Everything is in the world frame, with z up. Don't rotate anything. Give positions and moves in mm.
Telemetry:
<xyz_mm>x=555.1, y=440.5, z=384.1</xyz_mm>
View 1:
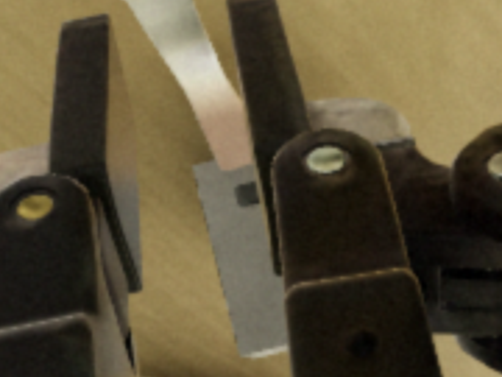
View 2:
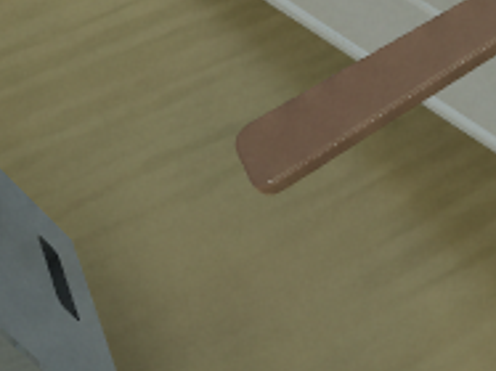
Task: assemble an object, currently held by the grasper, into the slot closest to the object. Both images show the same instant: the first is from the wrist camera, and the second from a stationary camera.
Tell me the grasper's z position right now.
384.1 mm
